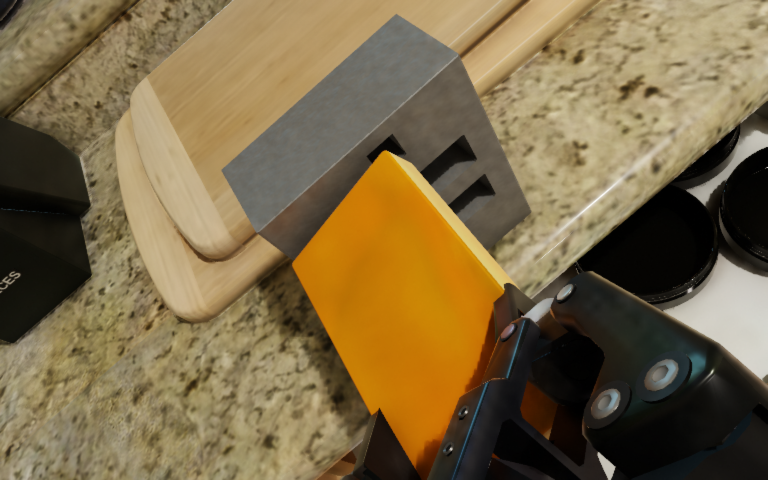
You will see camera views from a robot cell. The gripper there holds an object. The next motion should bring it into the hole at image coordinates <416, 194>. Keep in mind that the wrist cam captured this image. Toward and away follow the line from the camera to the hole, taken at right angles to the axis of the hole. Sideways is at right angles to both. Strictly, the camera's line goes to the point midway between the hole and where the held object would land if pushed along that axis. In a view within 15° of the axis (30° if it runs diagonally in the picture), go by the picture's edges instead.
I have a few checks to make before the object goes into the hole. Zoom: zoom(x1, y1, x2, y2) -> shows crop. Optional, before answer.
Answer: zoom(110, 0, 540, 430)
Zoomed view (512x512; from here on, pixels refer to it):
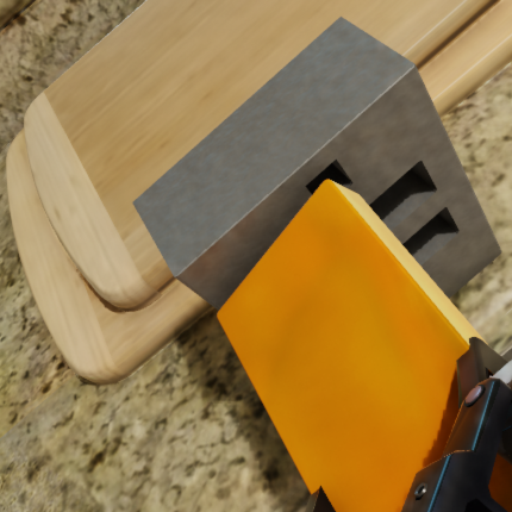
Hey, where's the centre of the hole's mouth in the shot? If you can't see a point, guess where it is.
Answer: (365, 231)
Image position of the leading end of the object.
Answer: (285, 253)
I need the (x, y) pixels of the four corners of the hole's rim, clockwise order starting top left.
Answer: (288, 275), (421, 159), (437, 190), (313, 298)
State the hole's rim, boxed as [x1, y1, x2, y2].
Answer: [288, 159, 437, 298]
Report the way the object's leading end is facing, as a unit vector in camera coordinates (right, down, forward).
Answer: [-0.49, -0.68, 0.55]
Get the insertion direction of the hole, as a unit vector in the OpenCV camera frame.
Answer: [-0.48, -0.59, 0.64]
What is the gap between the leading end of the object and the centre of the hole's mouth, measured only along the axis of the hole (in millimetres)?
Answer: 7.5 mm
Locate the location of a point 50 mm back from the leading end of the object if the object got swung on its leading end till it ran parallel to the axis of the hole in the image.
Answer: (357, 344)
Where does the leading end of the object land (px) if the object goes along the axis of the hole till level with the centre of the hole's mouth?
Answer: (276, 242)
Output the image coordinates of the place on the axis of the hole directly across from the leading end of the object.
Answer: (375, 242)
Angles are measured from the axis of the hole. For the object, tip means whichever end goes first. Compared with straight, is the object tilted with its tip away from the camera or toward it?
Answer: It's tilted with its tip toward the camera.
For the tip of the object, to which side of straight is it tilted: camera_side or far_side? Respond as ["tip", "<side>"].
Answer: ["tip", "camera_side"]
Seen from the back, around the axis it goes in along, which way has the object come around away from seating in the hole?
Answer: Counterclockwise
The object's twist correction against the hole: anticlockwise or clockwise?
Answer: The twist correction is clockwise.
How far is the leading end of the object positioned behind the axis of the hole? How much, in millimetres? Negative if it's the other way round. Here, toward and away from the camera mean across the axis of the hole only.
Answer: -28.3
